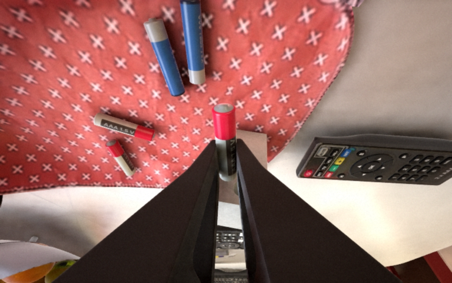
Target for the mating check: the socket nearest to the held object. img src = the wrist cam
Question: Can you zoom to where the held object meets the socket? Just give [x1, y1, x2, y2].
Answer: [180, 110, 290, 220]
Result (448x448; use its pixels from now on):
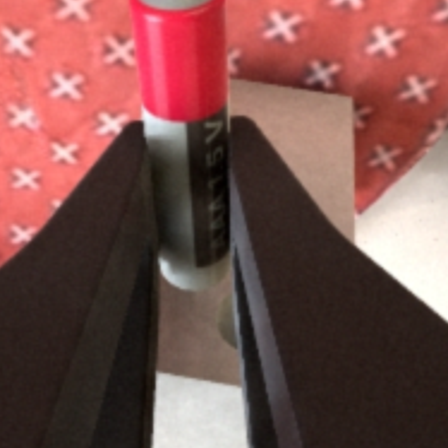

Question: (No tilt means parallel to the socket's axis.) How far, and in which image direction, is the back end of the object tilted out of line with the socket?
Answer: 8.4° to the left

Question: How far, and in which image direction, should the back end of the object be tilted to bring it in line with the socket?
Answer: 8.4° to the right

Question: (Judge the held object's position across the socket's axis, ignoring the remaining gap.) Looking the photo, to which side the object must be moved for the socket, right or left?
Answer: Right

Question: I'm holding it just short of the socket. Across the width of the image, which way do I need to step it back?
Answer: To the right.

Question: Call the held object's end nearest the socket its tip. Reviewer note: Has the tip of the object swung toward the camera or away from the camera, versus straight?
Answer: The tip has swung 3.3° toward the camera.

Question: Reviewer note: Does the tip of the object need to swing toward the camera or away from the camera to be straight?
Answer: The tip needs to swing 3.3° away from the camera.
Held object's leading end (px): (196, 264)
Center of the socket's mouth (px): (252, 320)
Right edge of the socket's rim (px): (289, 328)
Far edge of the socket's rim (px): (257, 289)
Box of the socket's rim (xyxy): [215, 289, 289, 354]
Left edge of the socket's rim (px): (216, 312)
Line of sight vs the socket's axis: 32.8°
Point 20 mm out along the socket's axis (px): (273, 239)
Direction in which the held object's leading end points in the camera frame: [0.05, 0.78, 0.63]
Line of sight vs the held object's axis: 40.7°

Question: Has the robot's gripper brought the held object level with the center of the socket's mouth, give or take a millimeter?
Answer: No
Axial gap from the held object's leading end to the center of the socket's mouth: 12.1 mm
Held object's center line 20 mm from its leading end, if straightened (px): (210, 167)
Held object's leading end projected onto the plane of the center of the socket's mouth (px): (189, 311)
